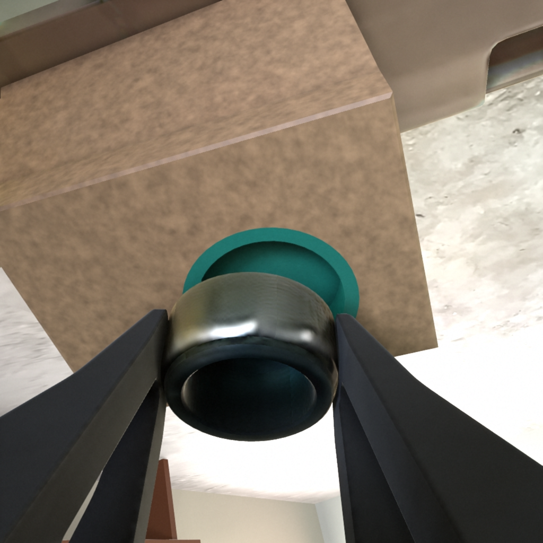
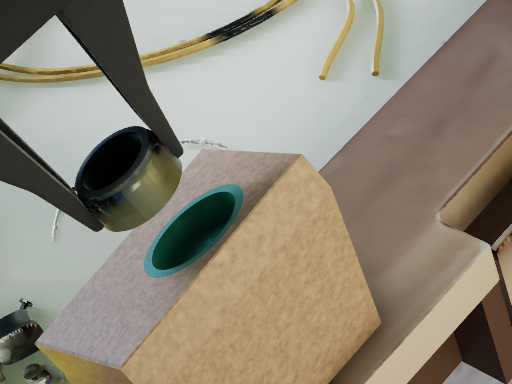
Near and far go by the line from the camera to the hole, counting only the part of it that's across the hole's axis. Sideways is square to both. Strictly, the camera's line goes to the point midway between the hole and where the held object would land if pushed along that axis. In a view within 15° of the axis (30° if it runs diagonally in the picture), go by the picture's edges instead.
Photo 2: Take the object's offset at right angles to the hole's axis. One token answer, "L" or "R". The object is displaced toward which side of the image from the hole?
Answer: L
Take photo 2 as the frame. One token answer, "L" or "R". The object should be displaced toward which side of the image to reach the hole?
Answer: R
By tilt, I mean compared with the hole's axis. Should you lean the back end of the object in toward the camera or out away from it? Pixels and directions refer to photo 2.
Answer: away
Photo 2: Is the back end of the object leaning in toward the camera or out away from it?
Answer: toward
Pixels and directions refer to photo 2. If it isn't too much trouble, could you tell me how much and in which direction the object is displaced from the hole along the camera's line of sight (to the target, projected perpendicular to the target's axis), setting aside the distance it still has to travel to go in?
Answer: 8.3 mm away from the camera
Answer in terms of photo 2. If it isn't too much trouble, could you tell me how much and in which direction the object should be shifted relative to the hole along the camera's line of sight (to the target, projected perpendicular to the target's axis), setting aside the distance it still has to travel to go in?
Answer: 8.3 mm toward the camera
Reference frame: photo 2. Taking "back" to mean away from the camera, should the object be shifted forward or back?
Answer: forward
